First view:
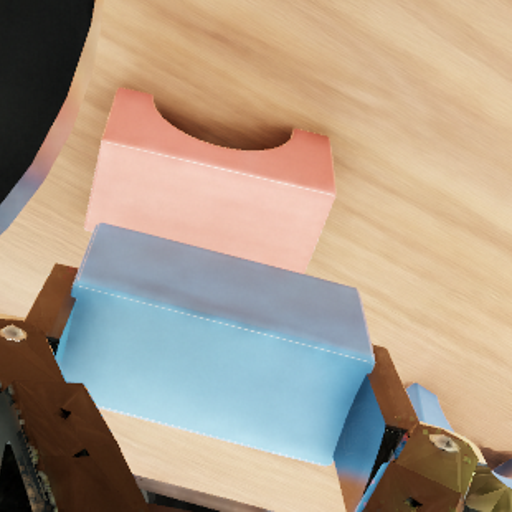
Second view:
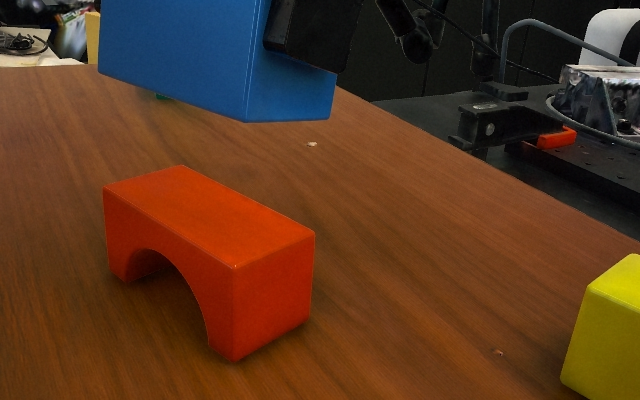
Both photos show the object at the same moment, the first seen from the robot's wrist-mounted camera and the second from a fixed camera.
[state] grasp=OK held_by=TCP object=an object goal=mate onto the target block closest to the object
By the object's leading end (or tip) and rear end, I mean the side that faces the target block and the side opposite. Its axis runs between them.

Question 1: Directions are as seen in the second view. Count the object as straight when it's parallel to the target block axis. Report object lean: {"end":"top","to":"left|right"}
{"end":"top","to":"right"}
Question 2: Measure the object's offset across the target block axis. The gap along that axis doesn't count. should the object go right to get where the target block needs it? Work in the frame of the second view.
no
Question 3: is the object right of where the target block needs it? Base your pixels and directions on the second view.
yes
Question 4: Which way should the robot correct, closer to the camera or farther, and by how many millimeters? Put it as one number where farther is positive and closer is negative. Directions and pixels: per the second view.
+3.9 mm
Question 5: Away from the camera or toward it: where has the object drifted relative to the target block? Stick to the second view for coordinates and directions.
Toward it
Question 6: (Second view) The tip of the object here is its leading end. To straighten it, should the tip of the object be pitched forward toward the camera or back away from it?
The tip should be pitched back away from the camera.
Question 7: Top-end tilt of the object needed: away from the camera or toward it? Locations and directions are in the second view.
The top end needs tilting 7° toward the camera.
